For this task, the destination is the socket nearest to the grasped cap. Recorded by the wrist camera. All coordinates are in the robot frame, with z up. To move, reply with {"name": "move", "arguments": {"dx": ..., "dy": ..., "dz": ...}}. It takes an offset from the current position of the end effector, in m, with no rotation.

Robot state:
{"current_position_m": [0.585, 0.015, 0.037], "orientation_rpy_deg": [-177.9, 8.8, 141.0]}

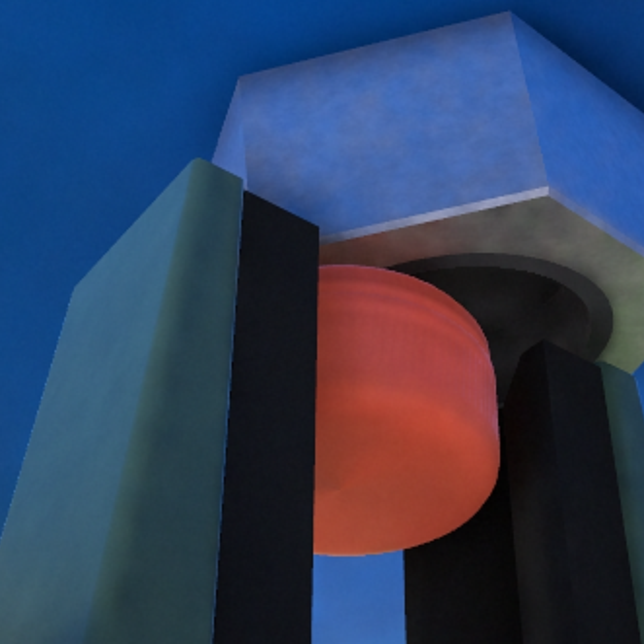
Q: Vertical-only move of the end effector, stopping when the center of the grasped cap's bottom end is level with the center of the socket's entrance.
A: {"name": "move", "arguments": {"dx": 0.000, "dy": 0.000, "dz": -0.004}}
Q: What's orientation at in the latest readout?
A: [-177.9, 8.8, 141.0]
